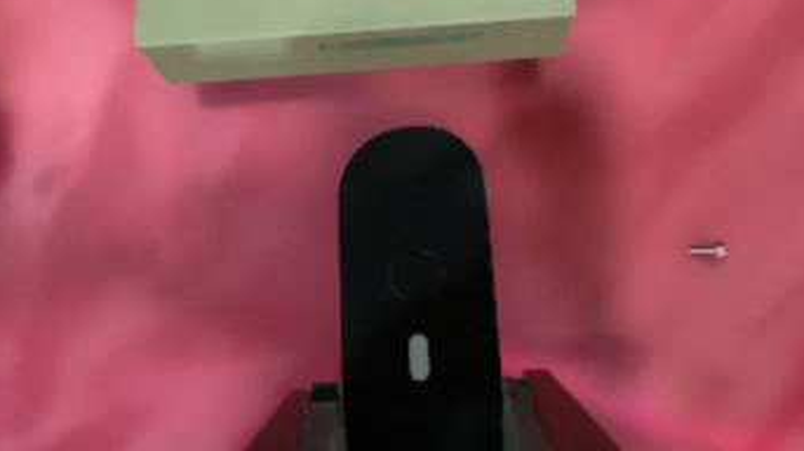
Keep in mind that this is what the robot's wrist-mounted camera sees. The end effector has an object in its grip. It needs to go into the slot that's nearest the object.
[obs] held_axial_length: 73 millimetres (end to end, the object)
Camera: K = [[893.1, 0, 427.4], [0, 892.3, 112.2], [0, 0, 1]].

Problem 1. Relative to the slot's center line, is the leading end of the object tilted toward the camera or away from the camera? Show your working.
If it were straight, the object would be seen about 72° from end-on
It's seen about 70° from end-on
Its back end leans 72 - 70 = 2° toward the camera, so its leading end points away from the camera
=> Away
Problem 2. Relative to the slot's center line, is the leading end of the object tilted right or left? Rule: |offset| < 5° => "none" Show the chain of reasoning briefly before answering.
Leading end at (408, 128)
30 mm back along its center line: (421, 389)
If it were straight, that would be at (427, 389)
The difference has a component of 5.3 px left
At about 9.24 px/mm, that's 5.3 / 9.24 = 0.6 mm
Its back end leans asin(0.6 / 30) = 1° that way, so its leading end points right
=> none
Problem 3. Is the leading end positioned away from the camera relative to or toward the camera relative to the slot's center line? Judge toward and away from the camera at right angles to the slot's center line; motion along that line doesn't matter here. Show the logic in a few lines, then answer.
Leading end at (408, 128), slot at (401, 42)
Gap along the axis ≈ 9.1 mm
Pushed straight in, it lands at (402, 58)
Its miss has a component of 16.1 px away from the camera
Scale that way ≈ 3.25 px/mm
Offset = 16.1 / 3.25 = 5.0 mm
=> Away
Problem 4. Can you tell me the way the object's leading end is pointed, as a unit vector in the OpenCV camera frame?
[-0.06, -0.93, 0.35]
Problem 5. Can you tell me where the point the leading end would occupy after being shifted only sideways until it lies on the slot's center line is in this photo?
(406, 114)
